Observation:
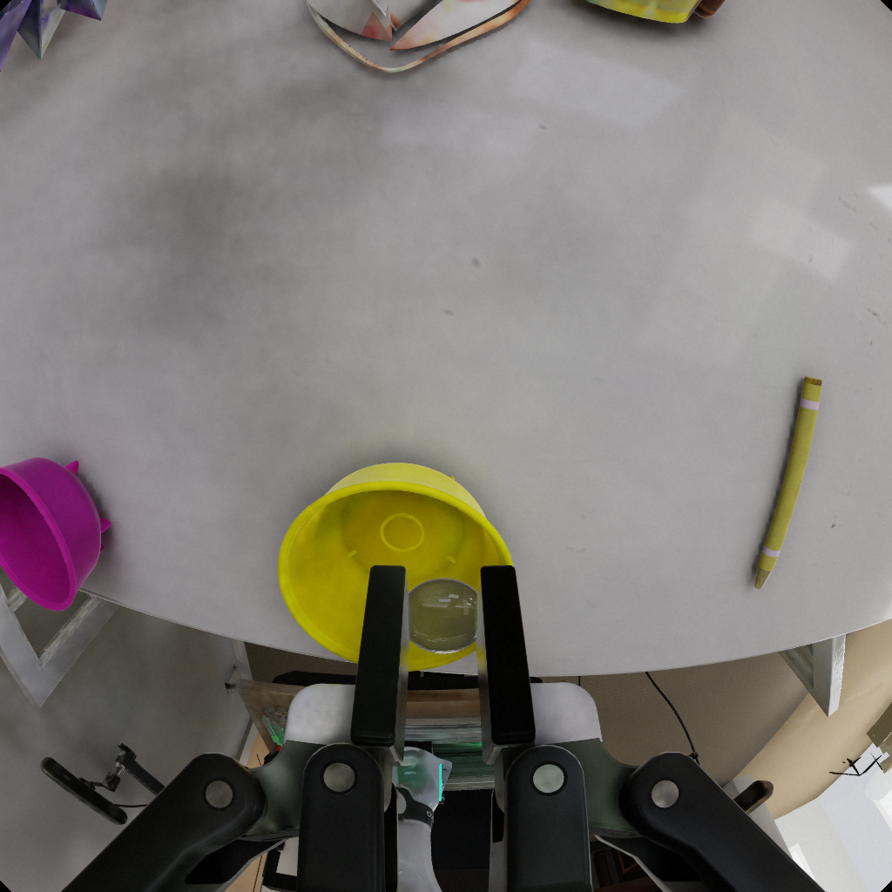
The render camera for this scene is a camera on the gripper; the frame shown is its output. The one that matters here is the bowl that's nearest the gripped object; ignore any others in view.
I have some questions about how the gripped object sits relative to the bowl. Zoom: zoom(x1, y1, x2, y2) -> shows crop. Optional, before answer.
zoom(180, 280, 680, 780)
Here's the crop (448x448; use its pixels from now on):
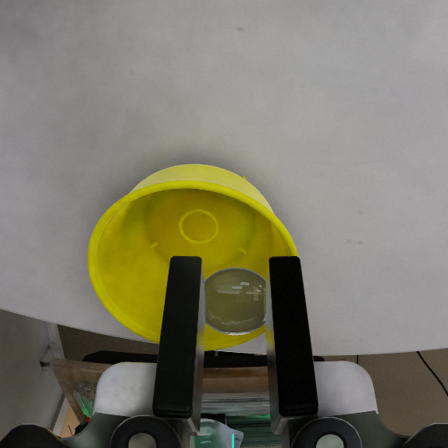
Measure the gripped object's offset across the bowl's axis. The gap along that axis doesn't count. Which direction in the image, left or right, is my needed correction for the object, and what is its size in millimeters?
Left, 11.9 mm
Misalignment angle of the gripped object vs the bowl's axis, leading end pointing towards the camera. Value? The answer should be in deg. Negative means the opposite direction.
-10
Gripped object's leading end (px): (235, 296)
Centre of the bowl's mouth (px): (191, 281)
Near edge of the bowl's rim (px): (193, 189)
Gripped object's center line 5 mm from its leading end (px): (235, 306)
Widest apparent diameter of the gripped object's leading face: 72 px
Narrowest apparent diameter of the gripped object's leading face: 60 px
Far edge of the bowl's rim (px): (190, 348)
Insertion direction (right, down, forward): [-0.02, -0.32, 0.95]
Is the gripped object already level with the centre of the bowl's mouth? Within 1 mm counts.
No
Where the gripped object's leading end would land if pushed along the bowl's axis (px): (235, 281)
